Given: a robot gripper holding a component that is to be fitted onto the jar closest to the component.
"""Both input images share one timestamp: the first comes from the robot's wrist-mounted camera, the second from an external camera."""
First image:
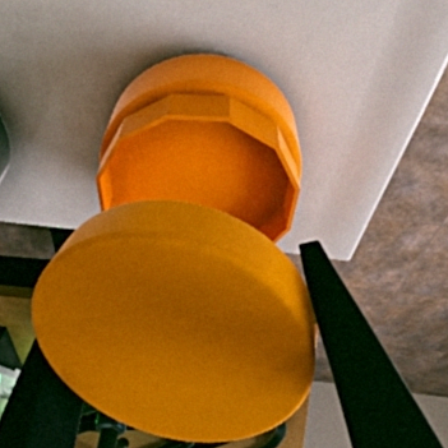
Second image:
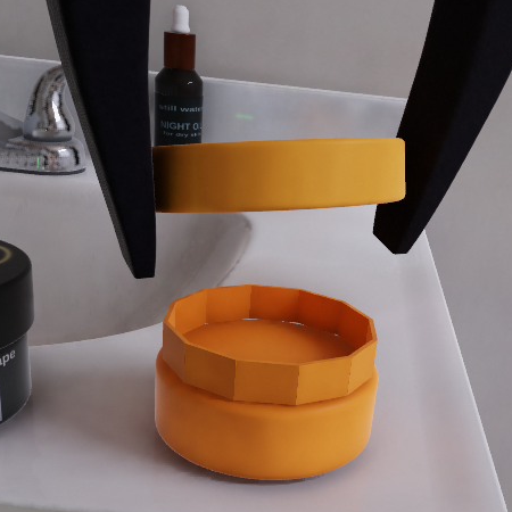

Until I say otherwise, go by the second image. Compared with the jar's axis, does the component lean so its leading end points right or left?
Right
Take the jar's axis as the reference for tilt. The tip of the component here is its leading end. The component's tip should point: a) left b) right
a
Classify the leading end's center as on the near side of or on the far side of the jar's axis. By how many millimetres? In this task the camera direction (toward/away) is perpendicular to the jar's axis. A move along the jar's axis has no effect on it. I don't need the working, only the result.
Near side, 7.8 mm
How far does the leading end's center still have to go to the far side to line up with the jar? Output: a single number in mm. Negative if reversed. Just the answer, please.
7.8
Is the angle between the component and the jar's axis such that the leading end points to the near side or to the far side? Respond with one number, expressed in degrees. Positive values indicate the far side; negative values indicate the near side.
-11
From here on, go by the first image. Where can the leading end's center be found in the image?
(177, 312)
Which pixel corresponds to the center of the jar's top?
(195, 204)
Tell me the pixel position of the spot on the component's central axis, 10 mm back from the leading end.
(169, 338)
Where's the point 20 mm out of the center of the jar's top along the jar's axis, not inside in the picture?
(190, 248)
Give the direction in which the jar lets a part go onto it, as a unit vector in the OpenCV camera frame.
[0.11, -0.70, 0.70]
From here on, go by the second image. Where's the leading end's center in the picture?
(273, 203)
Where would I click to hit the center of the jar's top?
(272, 319)
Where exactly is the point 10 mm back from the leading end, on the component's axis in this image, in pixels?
(271, 167)
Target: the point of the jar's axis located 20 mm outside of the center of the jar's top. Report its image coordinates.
(276, 257)
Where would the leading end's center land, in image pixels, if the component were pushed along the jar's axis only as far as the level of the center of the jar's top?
(264, 328)
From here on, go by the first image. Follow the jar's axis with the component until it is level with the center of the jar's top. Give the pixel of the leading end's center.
(188, 221)
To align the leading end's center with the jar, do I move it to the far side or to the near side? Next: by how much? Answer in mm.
Near side, 7.9 mm
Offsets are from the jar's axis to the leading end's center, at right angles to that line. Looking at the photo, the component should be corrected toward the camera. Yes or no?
Yes
